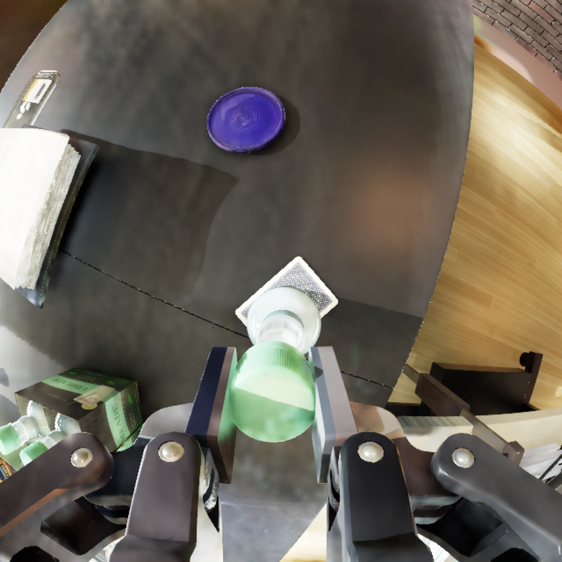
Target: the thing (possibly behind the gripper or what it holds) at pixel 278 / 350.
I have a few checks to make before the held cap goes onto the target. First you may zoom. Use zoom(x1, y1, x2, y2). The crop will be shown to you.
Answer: zoom(200, 300, 330, 430)
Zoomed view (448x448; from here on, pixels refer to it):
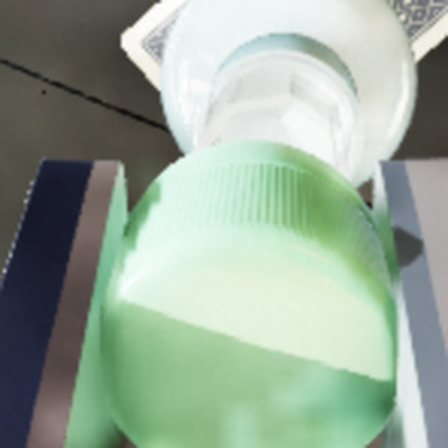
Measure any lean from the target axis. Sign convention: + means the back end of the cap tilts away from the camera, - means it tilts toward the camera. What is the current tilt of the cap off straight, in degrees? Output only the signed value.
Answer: +4
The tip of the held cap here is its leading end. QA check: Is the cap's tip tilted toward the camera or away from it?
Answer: The tip is tilted 4° toward the camera.
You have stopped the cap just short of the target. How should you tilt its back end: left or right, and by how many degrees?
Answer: Left, 4°
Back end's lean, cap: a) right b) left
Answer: a
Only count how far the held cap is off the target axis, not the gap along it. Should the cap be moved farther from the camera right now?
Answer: No
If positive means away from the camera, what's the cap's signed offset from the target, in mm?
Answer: +1.6 mm
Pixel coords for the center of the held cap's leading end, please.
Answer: (251, 256)
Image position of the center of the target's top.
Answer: (271, 171)
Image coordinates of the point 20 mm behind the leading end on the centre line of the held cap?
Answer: (250, 358)
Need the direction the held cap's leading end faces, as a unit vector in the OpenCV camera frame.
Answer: [-0.02, -0.10, 1.00]
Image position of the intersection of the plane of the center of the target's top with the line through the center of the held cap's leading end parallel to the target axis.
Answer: (266, 182)
